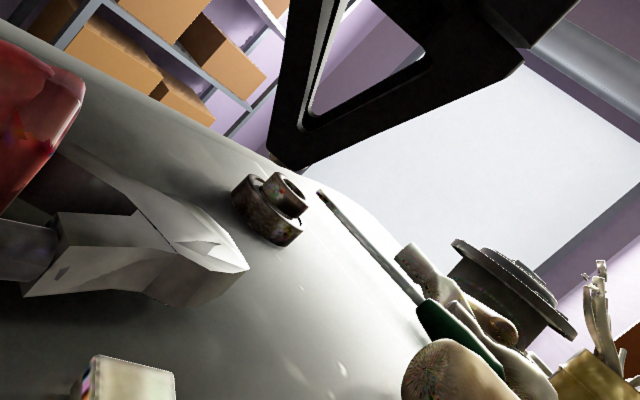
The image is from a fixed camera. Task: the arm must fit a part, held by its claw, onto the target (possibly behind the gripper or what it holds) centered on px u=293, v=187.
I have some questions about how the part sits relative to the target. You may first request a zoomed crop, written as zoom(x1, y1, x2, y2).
zoom(210, 120, 340, 250)
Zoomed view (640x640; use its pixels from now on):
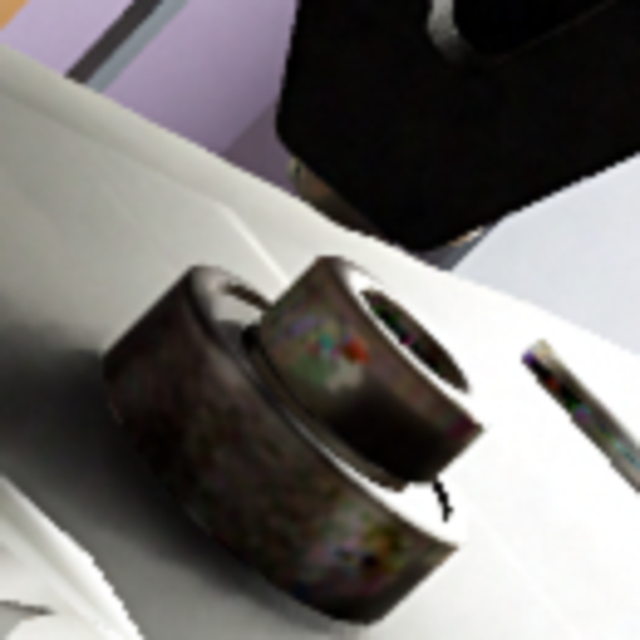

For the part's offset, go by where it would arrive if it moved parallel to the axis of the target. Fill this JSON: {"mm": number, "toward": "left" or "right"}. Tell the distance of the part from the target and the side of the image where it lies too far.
{"mm": 8.8, "toward": "left"}

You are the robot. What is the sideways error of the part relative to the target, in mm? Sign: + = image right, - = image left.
-8.8 mm

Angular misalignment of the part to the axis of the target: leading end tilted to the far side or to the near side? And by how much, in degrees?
far side, 17°

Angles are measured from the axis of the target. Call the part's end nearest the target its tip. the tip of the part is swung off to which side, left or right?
right

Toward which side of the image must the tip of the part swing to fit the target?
Left

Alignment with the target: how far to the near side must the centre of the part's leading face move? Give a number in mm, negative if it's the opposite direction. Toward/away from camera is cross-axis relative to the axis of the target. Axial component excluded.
2.9

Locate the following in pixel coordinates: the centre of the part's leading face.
[382, 204]

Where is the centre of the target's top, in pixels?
[412, 334]

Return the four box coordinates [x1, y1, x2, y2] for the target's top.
[323, 248, 497, 421]

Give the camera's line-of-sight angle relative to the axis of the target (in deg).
80°

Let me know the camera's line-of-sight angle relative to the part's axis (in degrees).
68°

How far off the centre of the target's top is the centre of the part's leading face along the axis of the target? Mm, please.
5.2 mm
